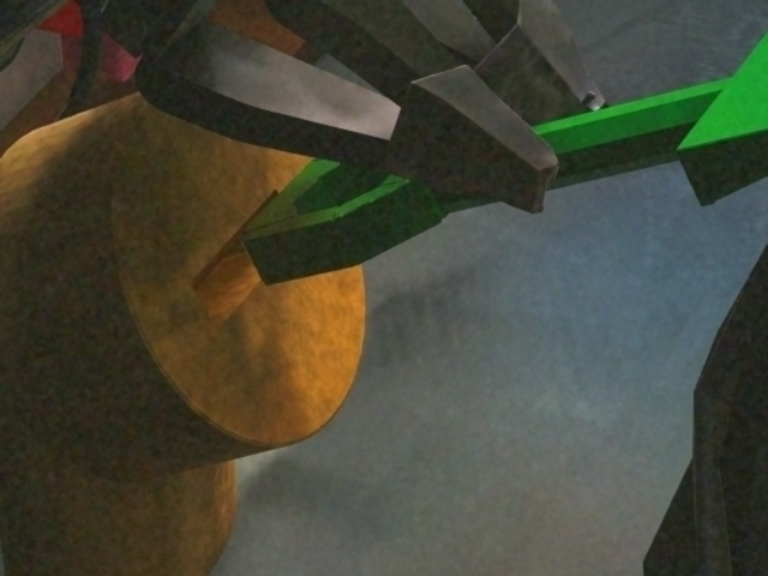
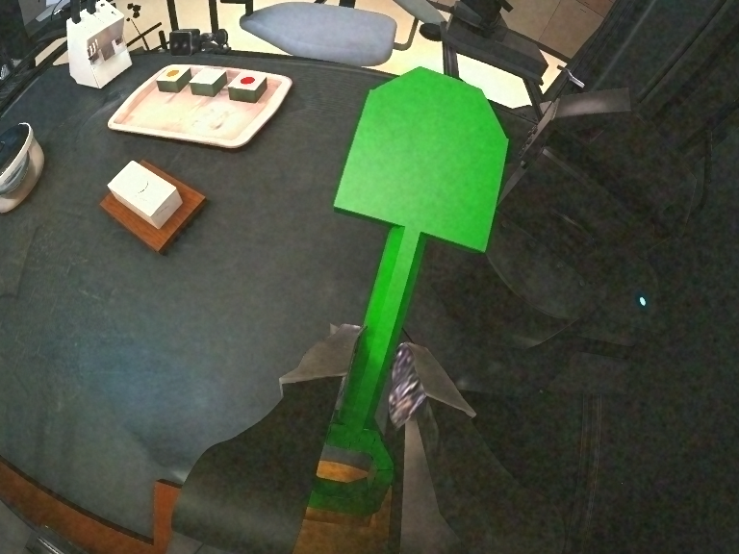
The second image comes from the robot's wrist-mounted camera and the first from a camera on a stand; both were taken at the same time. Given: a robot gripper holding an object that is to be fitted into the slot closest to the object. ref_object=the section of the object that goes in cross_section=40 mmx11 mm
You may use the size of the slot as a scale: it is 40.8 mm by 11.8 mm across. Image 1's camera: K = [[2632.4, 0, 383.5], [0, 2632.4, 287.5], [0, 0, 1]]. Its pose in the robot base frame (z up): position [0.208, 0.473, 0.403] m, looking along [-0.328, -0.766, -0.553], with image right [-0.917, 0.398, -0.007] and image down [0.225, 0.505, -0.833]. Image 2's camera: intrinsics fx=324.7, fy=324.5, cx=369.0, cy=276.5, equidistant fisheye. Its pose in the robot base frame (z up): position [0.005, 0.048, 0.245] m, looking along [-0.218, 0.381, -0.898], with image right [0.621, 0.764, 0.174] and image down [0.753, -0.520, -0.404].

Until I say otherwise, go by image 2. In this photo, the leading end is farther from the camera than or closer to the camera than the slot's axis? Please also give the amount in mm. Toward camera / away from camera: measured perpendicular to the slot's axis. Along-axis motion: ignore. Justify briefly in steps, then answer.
Image 2: leading end at [328, 502], slot at [330, 513]
Image 1: leading end at [286, 219], slot at [247, 257]
Let g be the gap along the axis, d the offset away from image 2's camera, and s the offset to the right in image 2
s ≈ -2.1 mm
In image 2 it looks 4.7 mm out along the axis: 0.68 g + 0.73 d + 0.01 s = 4.7
In image 1 it looks -5.4 mm across the axis (down is positive): 0.98 d + 0.21 s = -5.4
Solving: g = 12.4 mm, d = -5.1 mm
=> 5.1 mm closer

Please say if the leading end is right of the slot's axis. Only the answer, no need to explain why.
no

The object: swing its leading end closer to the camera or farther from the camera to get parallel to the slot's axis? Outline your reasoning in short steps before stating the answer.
Leading end at [328, 502]
50 mm back along its center line: [359, 403]
If it were straight, that would be at [351, 404]
The difference has a component of 2.8 px farther from the camera
At about 1.26 px/mm, that's 2.8 / 1.26 = 2.2 mm
Its tail end leans asin(2.2 / 50) = 3° that way, so its leading end points closer to the camera
=> farther
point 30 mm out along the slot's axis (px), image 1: [356, 224]
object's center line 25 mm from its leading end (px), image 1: [377, 197]
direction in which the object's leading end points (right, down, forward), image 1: [-0.78, 0.16, 0.61]
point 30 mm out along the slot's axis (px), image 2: [342, 466]
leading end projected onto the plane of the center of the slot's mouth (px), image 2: [323, 520]
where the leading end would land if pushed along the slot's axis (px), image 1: [242, 232]
